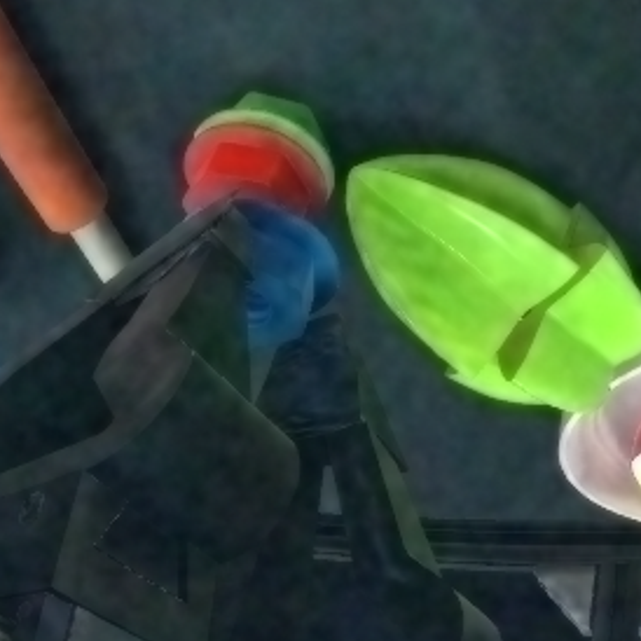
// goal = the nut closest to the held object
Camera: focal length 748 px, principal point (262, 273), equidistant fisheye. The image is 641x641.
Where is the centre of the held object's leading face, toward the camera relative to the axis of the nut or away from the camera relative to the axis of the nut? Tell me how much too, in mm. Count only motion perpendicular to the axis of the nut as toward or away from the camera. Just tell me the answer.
Toward, 6 mm
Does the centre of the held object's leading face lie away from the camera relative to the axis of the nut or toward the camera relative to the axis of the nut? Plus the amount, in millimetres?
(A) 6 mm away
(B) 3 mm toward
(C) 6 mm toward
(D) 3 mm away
C
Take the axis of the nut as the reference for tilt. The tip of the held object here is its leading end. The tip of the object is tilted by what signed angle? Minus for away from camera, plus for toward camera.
-4°
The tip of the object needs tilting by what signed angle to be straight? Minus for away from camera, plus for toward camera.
+4°
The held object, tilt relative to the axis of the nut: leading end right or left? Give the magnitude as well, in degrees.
Left, 1°
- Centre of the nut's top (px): (239, 218)
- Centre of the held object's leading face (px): (257, 258)
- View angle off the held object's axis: 49°
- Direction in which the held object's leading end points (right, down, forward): [0.25, -0.73, 0.64]
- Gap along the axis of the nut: 13 mm
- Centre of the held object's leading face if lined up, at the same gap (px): (221, 262)
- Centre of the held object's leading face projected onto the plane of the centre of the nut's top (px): (274, 213)
